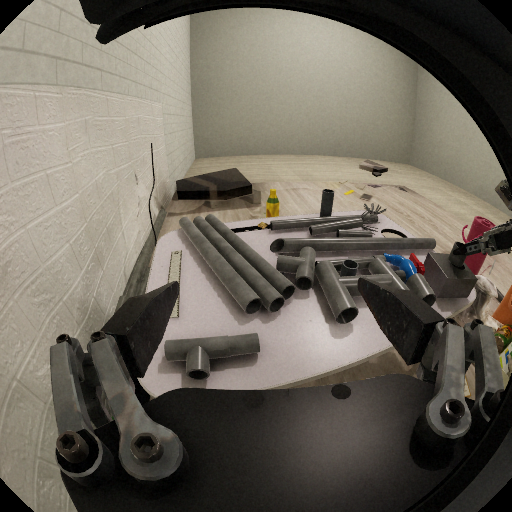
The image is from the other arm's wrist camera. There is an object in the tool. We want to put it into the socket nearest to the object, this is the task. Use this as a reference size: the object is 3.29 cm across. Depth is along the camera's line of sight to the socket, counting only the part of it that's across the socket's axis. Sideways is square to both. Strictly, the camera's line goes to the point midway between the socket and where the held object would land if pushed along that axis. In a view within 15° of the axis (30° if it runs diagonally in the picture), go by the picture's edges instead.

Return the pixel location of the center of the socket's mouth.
[457, 264]
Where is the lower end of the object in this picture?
[455, 261]
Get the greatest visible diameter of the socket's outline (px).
17
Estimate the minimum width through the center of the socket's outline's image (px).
7
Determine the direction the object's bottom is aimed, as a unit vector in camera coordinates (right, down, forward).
[0.02, 0.82, 0.57]
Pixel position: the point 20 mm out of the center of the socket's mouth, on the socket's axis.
[461, 255]
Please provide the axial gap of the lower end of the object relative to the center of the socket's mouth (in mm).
2.7
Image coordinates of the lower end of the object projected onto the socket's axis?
[458, 263]
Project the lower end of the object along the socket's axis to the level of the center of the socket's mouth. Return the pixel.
[454, 262]
